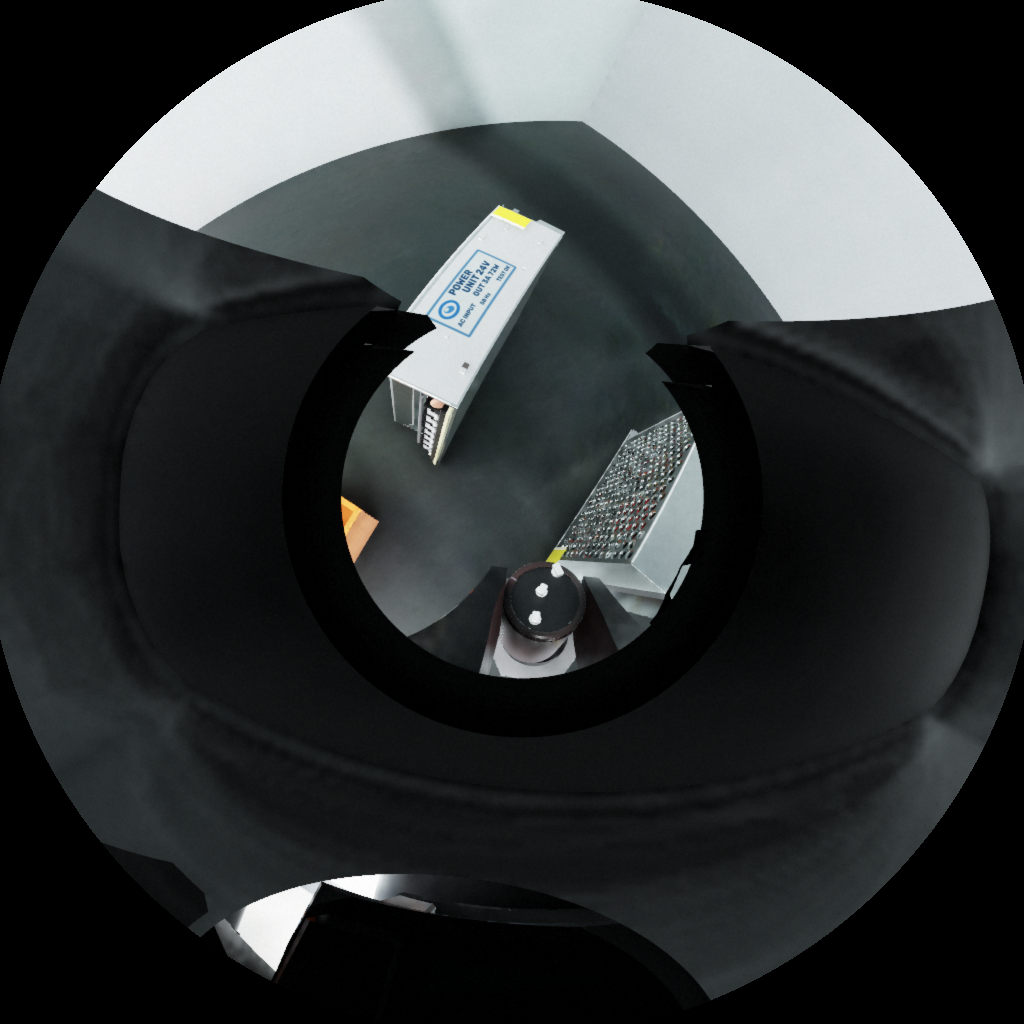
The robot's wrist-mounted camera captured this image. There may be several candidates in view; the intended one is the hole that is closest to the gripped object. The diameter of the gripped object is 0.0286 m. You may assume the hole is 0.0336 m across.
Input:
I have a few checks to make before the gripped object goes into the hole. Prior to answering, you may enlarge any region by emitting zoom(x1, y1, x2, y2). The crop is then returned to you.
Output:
zoom(420, 530, 600, 710)
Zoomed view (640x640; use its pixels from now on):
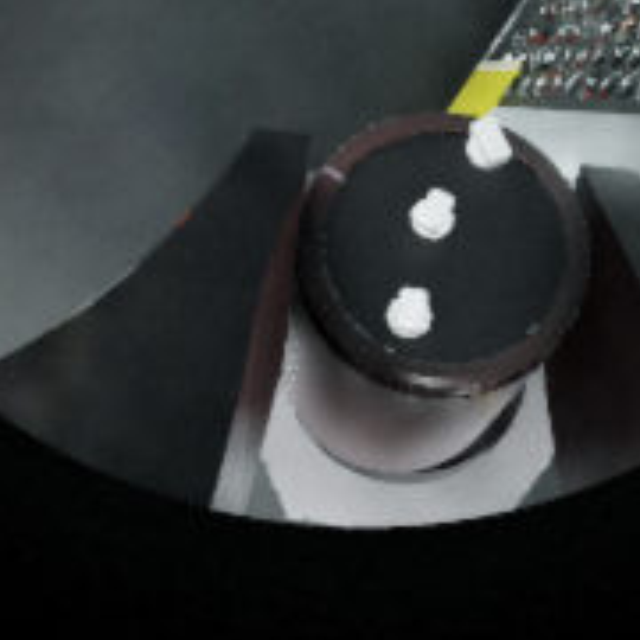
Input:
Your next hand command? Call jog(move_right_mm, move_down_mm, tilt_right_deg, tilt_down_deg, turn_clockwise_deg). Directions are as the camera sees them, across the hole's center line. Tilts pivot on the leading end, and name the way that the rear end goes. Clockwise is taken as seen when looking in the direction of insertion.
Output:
jog(0.3, -0.2, -15, 17, 0)
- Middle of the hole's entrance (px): (403, 363)
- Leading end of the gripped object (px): (393, 367)
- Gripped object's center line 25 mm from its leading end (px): (416, 315)
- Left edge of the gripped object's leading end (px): (284, 359)
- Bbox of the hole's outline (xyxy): [283, 240, 528, 483]
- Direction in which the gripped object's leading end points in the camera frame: [-0.05, 0.54, 0.84]
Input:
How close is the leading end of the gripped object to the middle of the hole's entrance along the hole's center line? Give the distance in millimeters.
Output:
Unclear from nearly end-on: roughly 0 to 18 mm. A side view would settle it.
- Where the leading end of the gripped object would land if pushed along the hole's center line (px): (401, 364)
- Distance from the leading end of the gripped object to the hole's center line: 0.4 mm
